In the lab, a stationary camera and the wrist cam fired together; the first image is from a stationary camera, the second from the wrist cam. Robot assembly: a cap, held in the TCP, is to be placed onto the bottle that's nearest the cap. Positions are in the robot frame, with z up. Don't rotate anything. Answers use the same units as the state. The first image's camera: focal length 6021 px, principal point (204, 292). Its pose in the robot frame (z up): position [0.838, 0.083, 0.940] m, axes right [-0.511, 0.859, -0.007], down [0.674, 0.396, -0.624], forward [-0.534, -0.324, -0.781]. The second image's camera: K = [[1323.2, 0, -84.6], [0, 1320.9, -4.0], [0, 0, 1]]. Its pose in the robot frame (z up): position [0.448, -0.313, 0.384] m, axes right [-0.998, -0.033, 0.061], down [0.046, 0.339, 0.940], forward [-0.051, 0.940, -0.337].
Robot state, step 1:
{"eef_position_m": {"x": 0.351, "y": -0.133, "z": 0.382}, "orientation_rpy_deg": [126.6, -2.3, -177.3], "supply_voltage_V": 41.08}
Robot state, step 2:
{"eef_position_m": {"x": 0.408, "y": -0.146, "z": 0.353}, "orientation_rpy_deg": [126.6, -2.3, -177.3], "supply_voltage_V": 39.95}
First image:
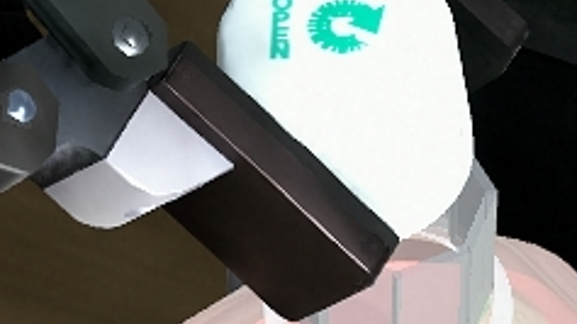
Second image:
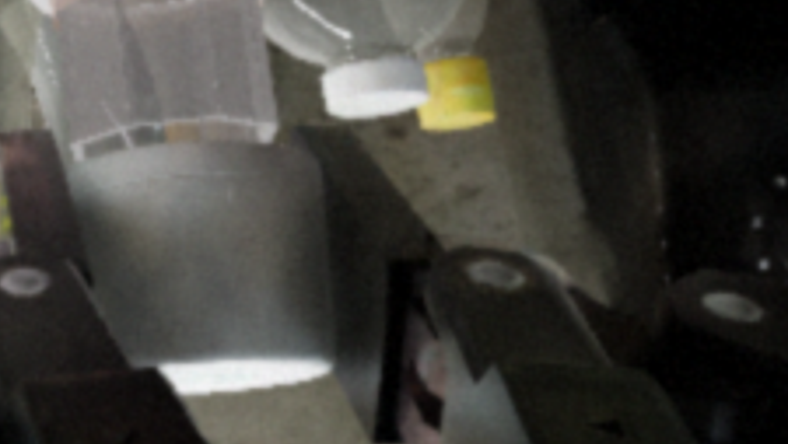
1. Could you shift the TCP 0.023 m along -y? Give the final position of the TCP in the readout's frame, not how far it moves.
{"x": 0.408, "y": -0.169, "z": 0.353}
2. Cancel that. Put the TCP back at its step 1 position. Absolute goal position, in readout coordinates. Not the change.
{"x": 0.351, "y": -0.133, "z": 0.382}
